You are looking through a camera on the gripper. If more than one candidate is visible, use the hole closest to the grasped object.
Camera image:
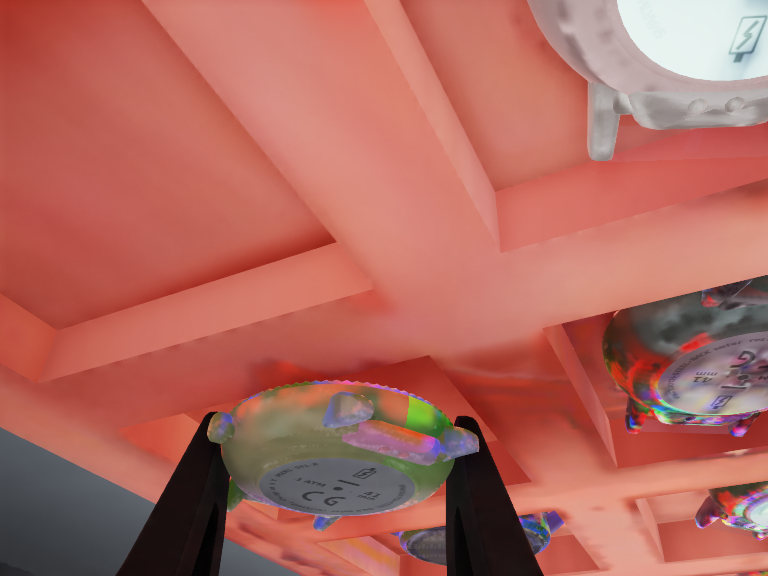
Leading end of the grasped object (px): (340, 431)
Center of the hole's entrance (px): (336, 456)
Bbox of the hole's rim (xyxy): [114, 353, 533, 520]
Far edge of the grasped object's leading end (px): (337, 474)
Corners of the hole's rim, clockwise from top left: (114, 428), (430, 353), (533, 481), (278, 520)
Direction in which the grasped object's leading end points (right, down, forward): [0.00, -0.80, 0.61]
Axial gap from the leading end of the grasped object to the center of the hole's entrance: 0.30 cm
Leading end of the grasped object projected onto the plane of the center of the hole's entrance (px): (341, 416)
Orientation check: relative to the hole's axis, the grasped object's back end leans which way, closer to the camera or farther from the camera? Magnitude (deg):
0°
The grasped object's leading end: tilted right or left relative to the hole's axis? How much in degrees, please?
Left, 1°
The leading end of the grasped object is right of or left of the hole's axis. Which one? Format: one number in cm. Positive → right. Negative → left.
0.04
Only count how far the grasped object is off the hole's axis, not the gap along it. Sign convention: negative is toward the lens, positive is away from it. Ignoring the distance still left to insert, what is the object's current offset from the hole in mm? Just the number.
-18.6
